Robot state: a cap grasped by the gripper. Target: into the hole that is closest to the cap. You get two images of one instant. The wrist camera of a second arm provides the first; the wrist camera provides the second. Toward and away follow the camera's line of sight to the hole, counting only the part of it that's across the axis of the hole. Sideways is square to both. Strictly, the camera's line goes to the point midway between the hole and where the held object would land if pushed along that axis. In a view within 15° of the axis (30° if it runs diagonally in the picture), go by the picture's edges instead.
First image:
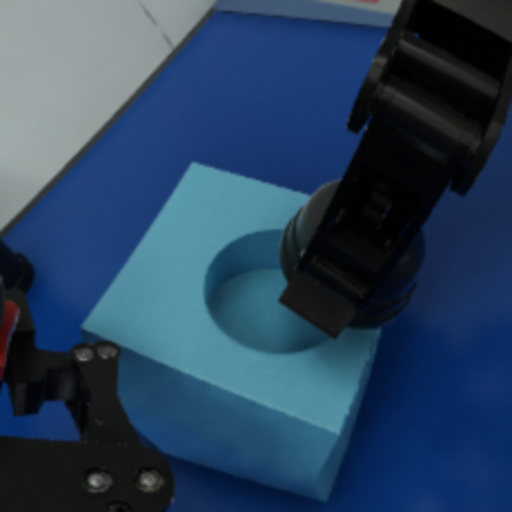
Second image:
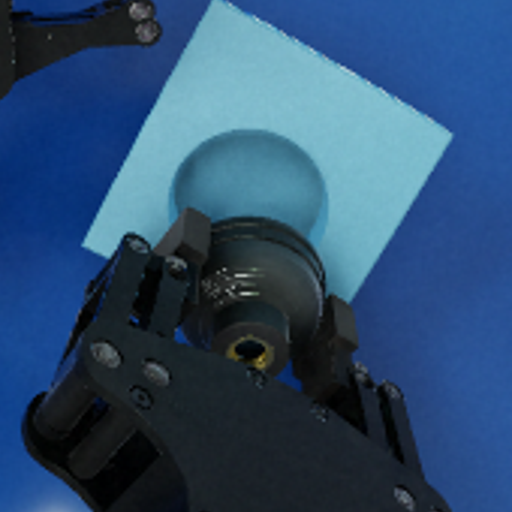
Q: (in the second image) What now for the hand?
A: Swing the cap's rear end 15° to the near side, pivoting on its leading end. Move the cap 18.6 mm to the near side. Then push it straight in.
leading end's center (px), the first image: (344, 269)
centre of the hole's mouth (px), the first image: (278, 287)
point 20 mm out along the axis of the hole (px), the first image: (287, 239)
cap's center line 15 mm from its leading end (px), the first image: (367, 231)
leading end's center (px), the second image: (248, 280)
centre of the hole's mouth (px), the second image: (248, 208)
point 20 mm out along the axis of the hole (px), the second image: (247, 229)
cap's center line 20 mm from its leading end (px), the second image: (249, 326)
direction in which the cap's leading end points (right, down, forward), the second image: [-0.06, -0.52, 0.85]
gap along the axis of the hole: 5.1 mm
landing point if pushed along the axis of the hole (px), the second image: (248, 274)
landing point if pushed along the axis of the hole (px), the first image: (341, 280)
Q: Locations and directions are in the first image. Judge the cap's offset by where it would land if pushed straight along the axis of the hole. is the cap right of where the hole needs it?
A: yes
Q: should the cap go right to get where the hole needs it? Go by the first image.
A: no
